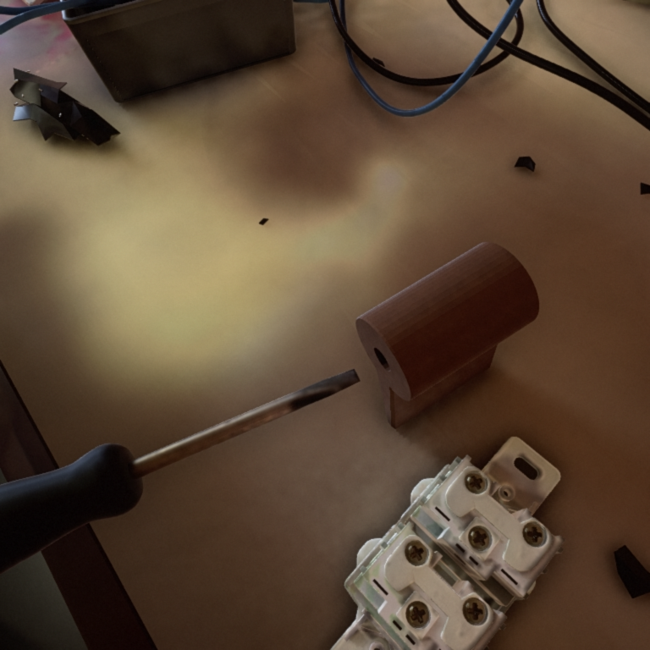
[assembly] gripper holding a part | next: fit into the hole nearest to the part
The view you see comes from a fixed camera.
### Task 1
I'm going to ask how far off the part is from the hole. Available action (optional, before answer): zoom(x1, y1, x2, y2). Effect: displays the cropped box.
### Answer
zoom(250, 300, 450, 500)
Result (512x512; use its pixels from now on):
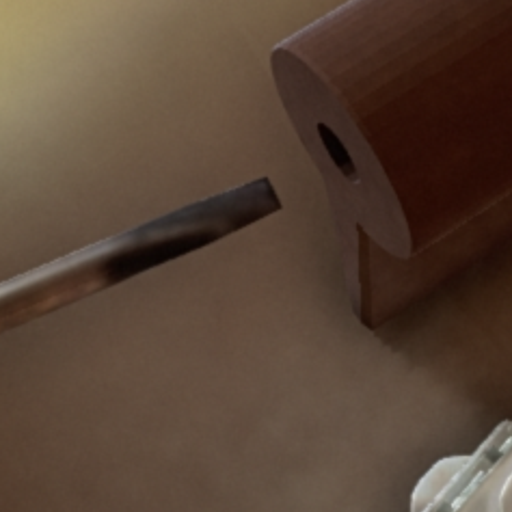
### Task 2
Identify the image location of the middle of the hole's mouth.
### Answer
(338, 153)
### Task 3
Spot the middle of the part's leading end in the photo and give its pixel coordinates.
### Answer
(274, 191)
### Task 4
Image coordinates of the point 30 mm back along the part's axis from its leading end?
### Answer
(12, 304)
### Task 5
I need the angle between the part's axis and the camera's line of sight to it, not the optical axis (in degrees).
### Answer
81 degrees
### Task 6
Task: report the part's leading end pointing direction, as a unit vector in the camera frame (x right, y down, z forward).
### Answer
[0.92, -0.37, 0.14]
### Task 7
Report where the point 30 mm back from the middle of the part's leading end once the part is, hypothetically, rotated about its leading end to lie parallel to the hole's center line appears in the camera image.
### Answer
(31, 343)
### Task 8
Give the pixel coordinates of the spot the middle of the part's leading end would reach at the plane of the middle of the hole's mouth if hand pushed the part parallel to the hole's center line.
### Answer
(338, 152)
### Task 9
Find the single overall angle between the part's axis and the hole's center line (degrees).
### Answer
9 degrees
